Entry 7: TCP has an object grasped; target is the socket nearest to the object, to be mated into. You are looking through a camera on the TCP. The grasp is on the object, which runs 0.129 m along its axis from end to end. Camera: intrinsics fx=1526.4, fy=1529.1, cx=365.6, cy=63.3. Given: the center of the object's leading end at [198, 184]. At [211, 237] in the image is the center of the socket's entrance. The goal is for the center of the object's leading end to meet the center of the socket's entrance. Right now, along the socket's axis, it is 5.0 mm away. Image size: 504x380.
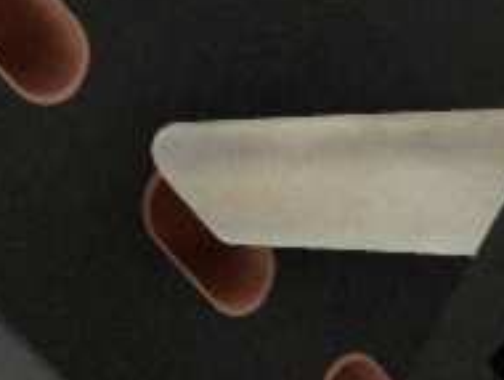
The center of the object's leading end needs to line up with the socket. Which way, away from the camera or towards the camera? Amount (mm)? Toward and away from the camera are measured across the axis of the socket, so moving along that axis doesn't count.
5 mm away

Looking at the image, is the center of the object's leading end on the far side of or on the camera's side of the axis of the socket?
camera's side

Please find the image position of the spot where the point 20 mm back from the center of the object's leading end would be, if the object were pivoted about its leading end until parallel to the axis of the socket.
[354, 181]

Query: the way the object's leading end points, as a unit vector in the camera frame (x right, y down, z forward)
[-0.67, 0.05, 0.74]

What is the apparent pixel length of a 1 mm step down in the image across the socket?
11.2

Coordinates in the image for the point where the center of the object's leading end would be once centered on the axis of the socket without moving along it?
[245, 238]

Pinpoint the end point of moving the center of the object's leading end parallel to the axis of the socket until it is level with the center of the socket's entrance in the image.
[164, 184]

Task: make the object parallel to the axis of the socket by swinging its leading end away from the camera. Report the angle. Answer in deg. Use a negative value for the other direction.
-0.1
